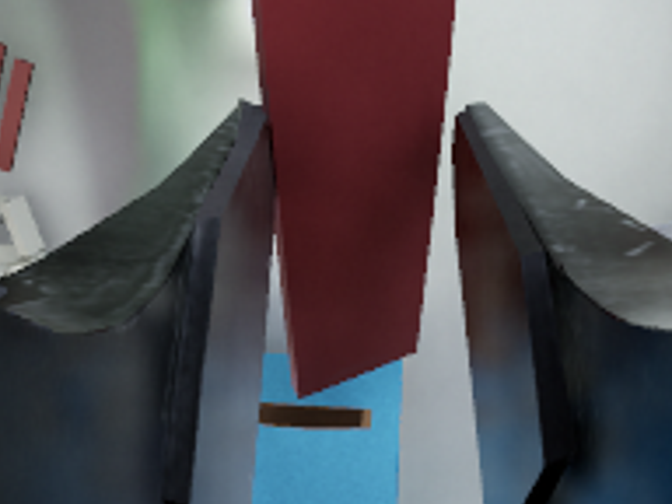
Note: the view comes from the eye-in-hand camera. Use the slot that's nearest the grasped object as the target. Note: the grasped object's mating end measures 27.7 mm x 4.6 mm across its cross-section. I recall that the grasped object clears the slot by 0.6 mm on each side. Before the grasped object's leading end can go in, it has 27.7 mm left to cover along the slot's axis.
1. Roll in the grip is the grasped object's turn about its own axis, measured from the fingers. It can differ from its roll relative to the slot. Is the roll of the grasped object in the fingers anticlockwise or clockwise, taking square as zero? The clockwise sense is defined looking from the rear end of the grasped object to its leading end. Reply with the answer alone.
Anticlockwise
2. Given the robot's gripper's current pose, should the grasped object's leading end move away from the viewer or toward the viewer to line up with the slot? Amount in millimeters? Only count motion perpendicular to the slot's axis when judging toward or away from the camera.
Away, 4.9 mm
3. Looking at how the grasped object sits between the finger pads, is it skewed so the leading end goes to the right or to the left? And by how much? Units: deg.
0°
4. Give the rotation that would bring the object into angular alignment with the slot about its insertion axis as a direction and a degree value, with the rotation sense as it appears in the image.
clockwise 28 deg
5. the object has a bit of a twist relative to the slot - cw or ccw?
ccw
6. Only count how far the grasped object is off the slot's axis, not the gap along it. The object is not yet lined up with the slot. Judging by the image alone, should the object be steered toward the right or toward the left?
Toward the left
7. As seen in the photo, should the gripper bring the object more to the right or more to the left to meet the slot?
It should bring it more to the left.
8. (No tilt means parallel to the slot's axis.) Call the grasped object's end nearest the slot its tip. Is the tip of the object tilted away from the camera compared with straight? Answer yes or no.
yes
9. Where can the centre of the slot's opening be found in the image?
(300, 416)
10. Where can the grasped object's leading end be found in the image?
(355, 369)
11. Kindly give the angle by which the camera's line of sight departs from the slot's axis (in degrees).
31°
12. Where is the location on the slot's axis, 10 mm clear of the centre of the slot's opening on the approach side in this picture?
(298, 394)
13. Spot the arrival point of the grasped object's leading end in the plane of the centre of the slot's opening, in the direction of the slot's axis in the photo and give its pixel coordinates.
(354, 432)
